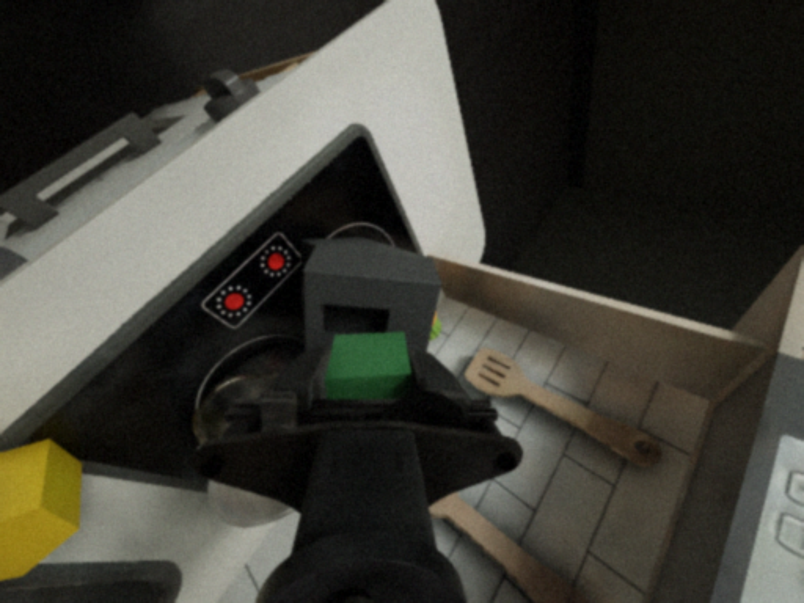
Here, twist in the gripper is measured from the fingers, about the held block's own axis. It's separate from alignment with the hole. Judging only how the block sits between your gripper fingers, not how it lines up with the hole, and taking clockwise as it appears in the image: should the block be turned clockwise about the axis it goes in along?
Yes

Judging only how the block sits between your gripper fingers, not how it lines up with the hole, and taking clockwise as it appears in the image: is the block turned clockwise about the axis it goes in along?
No

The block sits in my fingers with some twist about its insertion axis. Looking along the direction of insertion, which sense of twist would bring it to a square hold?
Clockwise

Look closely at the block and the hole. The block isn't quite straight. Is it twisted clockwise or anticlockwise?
anticlockwise

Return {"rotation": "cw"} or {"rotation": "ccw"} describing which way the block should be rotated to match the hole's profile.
{"rotation": "cw"}

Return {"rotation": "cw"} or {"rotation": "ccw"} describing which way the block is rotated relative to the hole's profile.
{"rotation": "ccw"}

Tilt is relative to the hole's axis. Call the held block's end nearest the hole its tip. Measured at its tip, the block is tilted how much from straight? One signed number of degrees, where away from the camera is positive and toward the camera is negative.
+5°

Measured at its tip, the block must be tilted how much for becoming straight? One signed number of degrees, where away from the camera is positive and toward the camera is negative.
-5°

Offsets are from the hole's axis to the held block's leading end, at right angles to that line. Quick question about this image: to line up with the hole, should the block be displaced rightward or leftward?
It should be displaced leftward.

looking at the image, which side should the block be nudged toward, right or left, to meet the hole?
left

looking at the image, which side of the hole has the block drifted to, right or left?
right
